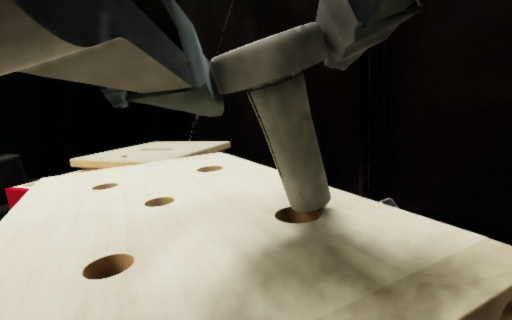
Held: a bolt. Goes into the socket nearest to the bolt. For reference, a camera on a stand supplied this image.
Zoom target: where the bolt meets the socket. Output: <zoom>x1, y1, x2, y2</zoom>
<zoom>220, 30, 430, 240</zoom>
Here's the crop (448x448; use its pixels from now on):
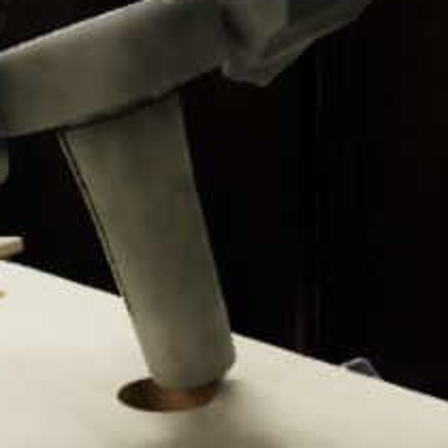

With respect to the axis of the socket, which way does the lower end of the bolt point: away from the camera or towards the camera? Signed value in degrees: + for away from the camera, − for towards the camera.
10.7

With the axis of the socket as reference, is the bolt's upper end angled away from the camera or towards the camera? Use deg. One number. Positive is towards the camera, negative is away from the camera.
10.7

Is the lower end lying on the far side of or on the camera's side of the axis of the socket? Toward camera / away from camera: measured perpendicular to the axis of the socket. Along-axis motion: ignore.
far side

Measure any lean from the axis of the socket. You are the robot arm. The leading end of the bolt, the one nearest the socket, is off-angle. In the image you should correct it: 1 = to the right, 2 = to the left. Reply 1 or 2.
2

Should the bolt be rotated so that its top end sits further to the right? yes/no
yes

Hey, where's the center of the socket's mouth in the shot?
(165, 393)

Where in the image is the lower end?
(193, 365)

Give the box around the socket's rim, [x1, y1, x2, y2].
[117, 376, 215, 412]

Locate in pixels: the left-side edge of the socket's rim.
(117, 393)

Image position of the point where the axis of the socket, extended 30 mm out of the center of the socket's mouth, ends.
(157, 206)

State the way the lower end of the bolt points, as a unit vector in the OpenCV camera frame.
[0.32, 0.89, 0.32]

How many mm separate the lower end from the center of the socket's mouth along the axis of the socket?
3 mm

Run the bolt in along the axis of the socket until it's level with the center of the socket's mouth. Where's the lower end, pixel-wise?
(193, 384)
